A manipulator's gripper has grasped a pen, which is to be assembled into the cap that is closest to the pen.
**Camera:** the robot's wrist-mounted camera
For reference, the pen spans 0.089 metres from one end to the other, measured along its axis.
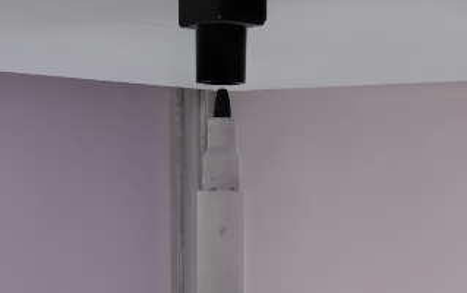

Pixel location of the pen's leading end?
(222, 88)
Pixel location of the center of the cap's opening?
(220, 83)
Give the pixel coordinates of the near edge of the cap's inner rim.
(220, 81)
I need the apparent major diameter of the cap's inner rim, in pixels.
40
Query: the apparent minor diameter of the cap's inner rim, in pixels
3
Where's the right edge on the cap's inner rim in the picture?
(240, 83)
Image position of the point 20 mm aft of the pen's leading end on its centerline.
(221, 200)
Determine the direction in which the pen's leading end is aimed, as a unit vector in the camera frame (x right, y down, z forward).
[0.01, -0.99, -0.16]
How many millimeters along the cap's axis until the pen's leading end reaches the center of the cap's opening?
1.2 mm
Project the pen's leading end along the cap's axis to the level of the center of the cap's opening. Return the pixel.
(222, 82)
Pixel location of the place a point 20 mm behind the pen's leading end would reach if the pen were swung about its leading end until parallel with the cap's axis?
(221, 200)
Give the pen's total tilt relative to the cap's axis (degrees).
5
